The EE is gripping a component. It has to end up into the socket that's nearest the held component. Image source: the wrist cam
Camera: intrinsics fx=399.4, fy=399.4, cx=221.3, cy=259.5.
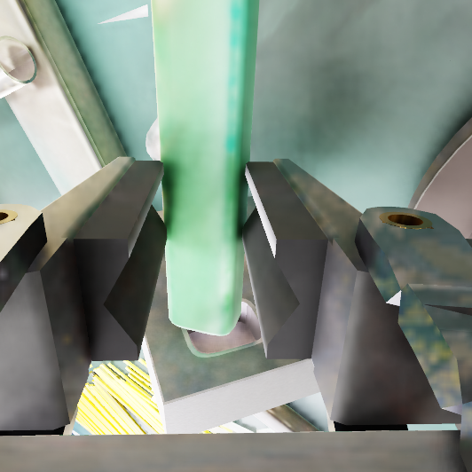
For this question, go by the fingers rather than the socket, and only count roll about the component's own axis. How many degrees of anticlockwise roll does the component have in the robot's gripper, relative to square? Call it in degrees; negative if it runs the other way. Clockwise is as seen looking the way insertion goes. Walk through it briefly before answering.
Across its leading end, its midline runs from [176, 312] to [236, 325]
Square in the fingers, that would run from [173, 319] to [237, 319]
So it's rolled about 20° clockwise
Answer: -20
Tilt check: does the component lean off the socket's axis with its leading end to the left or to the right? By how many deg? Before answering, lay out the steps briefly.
Leading end at [205, 319]
50 mm back along its center line: [206, 169]
If it were straight, that would be at [206, 182]
The difference has a component of 1.8 px to the left
At about 3.85 px/mm, that's 1.8 / 3.85 = 0.5 mm
Its rear end leans asin(0.5 / 50) = 1° that way, so its leading end points to the right
Answer: Right, 1 deg
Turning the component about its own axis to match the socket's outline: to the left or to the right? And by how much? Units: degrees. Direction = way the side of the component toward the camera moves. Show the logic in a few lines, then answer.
Across its leading end, its midline runs from [176, 312] to [236, 325]
Matched to the socket, that would run from [174, 325] to [235, 312]
So it's rolled about 39° to the left
Answer: Right, 39 deg
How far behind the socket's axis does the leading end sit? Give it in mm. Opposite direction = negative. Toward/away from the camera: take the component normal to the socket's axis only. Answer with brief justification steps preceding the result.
Leading end at [205, 319], socket at [223, 325]
Gap along the axis ≈ 7.7 mm
Pushed straight in, it lands at [205, 334]
Its miss has a component of 9.0 px toward the viewer
Scale that way ≈ 2.21 px/mm
Offset = 9.0 / 2.21 = 4.1 mm
Answer: -4.1
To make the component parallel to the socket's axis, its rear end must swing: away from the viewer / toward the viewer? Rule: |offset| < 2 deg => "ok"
Toward
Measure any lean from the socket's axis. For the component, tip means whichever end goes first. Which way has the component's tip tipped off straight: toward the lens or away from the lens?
Toward the lens, by 10°.
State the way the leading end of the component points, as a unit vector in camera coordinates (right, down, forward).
[-0.02, 0.88, 0.48]
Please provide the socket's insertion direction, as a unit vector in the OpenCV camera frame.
[-0.03, 0.78, 0.63]
